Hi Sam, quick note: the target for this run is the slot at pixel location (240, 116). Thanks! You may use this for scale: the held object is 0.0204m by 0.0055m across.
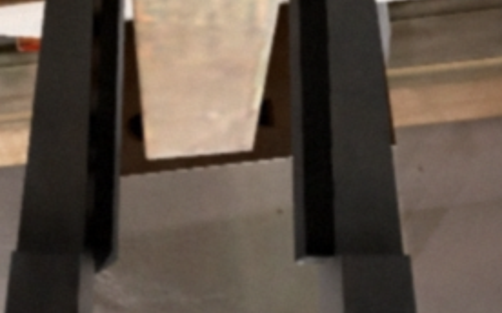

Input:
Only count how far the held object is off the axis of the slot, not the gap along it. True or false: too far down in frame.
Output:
True
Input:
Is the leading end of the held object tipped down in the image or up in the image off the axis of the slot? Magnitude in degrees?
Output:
19 deg down
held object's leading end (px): x=198, y=141
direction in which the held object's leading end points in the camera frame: [0.00, 0.48, 0.88]
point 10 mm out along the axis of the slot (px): x=241, y=116
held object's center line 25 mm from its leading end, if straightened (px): x=198, y=146
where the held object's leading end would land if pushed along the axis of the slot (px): x=194, y=121
